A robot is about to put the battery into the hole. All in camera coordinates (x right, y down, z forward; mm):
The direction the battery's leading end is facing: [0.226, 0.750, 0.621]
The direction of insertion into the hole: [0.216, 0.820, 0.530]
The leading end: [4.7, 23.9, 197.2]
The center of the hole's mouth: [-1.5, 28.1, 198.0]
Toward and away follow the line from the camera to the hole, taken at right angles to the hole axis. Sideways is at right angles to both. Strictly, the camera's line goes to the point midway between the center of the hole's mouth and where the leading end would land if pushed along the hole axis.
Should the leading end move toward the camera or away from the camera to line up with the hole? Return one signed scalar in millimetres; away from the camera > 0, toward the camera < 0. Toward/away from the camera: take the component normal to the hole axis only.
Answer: 0

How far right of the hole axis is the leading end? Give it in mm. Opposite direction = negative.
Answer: 7

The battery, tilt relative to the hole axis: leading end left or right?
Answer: Right

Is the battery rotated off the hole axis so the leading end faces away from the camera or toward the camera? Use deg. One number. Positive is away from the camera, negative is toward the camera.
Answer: 6
